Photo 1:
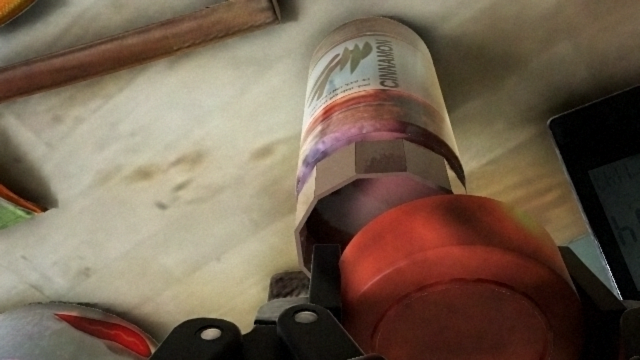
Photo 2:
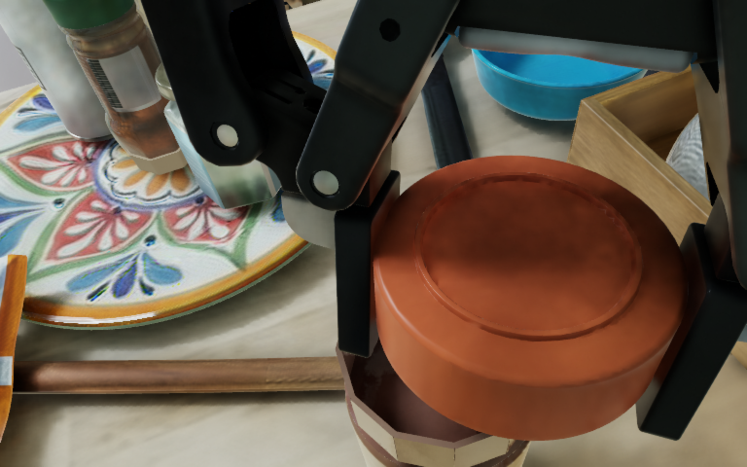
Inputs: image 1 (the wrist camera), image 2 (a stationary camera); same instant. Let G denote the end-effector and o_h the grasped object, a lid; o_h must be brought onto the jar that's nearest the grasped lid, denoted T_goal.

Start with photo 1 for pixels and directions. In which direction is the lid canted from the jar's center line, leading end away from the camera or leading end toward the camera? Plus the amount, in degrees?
4.0° away
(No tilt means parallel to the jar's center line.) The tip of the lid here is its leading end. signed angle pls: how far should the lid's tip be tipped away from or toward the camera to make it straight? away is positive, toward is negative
-4.0°
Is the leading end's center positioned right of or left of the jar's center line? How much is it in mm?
15 mm right
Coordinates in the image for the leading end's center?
[446, 288]
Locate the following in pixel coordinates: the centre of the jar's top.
[384, 246]
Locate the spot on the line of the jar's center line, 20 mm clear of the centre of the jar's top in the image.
[387, 297]
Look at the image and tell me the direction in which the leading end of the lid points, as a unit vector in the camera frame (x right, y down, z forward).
[0.03, -0.50, 0.86]
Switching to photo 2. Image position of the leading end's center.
[511, 308]
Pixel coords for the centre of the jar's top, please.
[440, 340]
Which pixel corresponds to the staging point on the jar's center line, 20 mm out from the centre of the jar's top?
[440, 295]
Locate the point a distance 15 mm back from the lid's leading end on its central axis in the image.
[520, 263]
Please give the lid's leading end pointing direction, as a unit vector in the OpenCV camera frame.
[0.07, 0.68, 0.73]
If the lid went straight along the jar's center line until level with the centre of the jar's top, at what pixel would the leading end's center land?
[504, 348]
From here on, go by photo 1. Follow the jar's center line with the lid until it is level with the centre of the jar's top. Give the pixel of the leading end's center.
[438, 242]
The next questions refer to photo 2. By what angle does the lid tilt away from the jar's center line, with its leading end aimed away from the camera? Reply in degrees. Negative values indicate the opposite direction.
-4.0
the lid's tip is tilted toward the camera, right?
yes
